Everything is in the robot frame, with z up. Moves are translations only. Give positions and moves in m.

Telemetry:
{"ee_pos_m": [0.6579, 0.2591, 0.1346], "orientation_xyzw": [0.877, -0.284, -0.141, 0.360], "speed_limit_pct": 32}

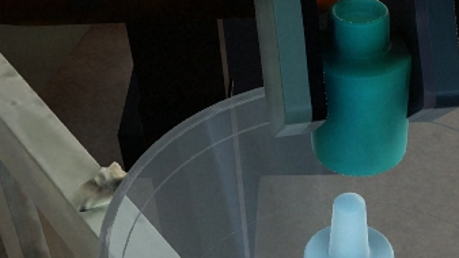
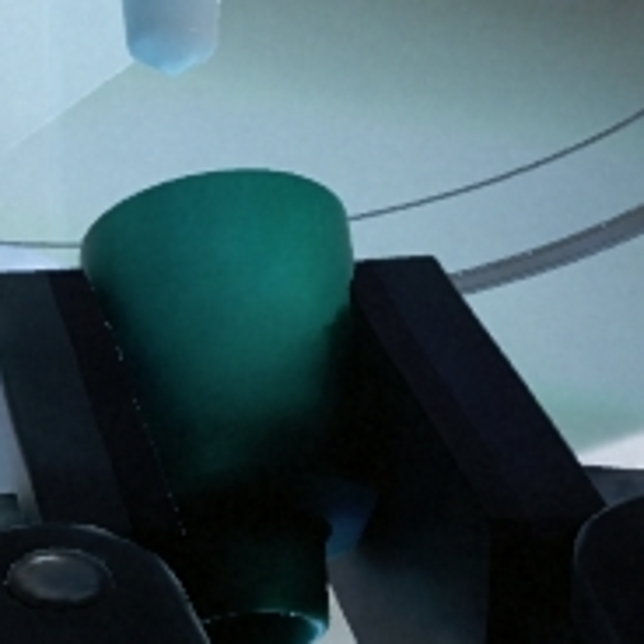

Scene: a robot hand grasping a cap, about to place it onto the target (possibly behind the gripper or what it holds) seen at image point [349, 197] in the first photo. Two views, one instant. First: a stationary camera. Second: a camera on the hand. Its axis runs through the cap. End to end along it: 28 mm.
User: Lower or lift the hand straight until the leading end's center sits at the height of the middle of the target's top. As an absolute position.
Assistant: [0.6579, 0.2591, 0.1229]
